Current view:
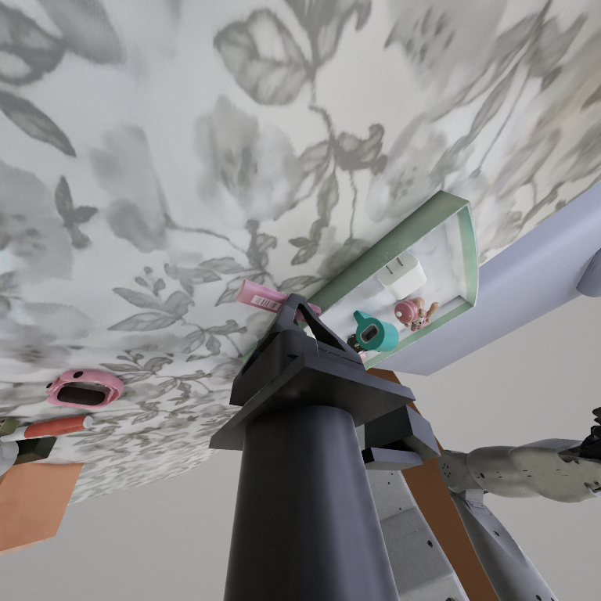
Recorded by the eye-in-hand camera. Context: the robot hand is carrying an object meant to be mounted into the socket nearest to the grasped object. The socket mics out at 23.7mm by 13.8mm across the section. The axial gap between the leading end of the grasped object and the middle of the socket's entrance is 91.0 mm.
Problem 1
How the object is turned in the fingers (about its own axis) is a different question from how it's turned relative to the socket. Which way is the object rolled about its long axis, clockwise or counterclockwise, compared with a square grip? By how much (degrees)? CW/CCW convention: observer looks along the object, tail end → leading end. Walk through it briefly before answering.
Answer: Across its leading end, its midline runs from [310, 321] to [321, 309]
Square in the fingers, that would run from [310, 321] to [321, 309]
So it's rolled about 0°
Answer: 0°

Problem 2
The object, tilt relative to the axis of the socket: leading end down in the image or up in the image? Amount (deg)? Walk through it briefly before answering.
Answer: Leading end at [315, 316]
50 mm back along its center line: [272, 301]
If it were straight, that would be at [272, 305]
The difference has a component of 4.5 px up in the image
At about 1.14 px/mm, that's 4.5 / 1.14 = 3.9 mm
Its tail end leans asin(3.9 / 50) = 4° that way, so its leading end points down in the image
Answer: down, 4°

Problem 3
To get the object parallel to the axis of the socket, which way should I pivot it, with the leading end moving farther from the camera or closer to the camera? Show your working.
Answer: Leading end at [315, 316]
50 mm back along its center line: [272, 301]
If it were straight, that would be at [272, 305]
The difference has a component of 2.1 px farther from the camera
At about 0.52 px/mm, that's 2.1 / 0.52 = 4.0 mm
Its tail end leans asin(4.0 / 50) = 5° that way, so its leading end points closer to the camera
Answer: farther

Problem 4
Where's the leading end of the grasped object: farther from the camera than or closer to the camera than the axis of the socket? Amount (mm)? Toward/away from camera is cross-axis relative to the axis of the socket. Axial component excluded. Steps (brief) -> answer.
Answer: Leading end at [315, 316], socket at [369, 333]
Gap along the axis ≈ 91.0 mm
Pushed straight in, it lands at [368, 328]
Its miss has a component of 2.1 px farther from the camera
Scale that way ≈ 0.69 px/mm
Offset = 2.1 / 0.69 = 3.0 mm
Answer: farther, 3.0 mm
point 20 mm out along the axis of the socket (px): [359, 331]
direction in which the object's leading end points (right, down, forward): [0.81, 0.31, 0.49]
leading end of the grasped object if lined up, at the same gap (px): [316, 322]
